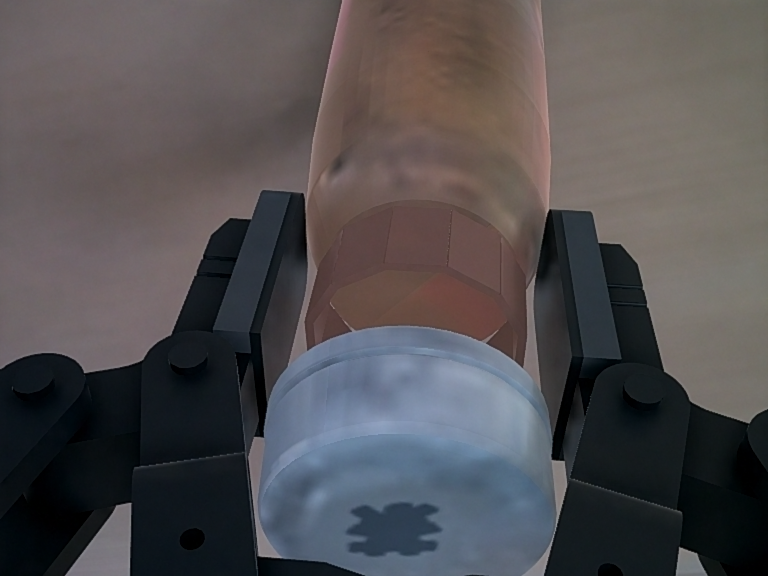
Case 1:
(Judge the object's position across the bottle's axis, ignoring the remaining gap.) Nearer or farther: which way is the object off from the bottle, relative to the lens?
Farther
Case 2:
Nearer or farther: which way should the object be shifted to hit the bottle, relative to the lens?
Nearer
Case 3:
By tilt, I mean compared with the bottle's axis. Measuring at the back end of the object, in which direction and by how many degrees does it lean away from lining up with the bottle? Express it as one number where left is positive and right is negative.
-3°
